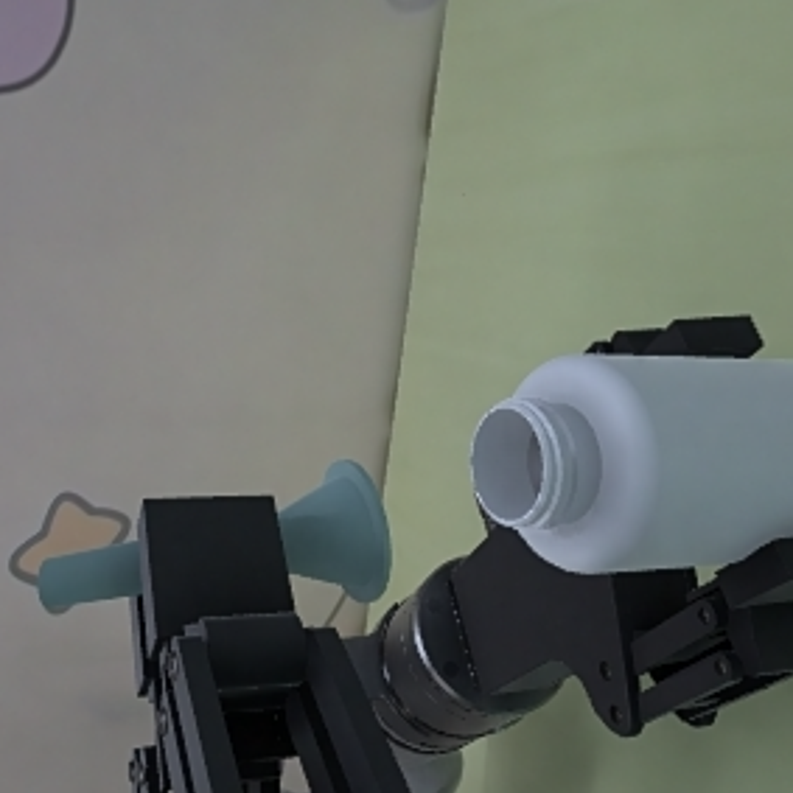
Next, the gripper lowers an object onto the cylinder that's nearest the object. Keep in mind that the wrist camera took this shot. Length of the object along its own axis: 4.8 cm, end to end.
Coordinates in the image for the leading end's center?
[356, 530]
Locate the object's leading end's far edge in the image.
[327, 527]
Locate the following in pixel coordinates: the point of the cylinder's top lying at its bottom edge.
[508, 527]
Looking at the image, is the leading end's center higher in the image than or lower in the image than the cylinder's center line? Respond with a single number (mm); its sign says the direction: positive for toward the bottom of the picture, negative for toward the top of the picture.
+10.6
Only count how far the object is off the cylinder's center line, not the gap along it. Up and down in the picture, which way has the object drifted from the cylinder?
Down
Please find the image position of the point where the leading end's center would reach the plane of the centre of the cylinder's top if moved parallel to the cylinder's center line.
[578, 523]
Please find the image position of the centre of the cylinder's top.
[504, 464]
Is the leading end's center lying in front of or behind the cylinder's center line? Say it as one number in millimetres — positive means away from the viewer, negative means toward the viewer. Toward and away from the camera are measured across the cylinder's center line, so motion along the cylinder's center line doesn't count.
-18.6
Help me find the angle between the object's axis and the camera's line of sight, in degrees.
65°
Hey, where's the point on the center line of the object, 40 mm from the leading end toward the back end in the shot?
[95, 575]
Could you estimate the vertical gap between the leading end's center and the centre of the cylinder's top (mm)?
41.7 mm
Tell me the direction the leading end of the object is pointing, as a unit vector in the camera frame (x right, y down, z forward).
[0.95, -0.10, 0.31]
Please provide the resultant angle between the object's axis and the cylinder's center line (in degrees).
8°
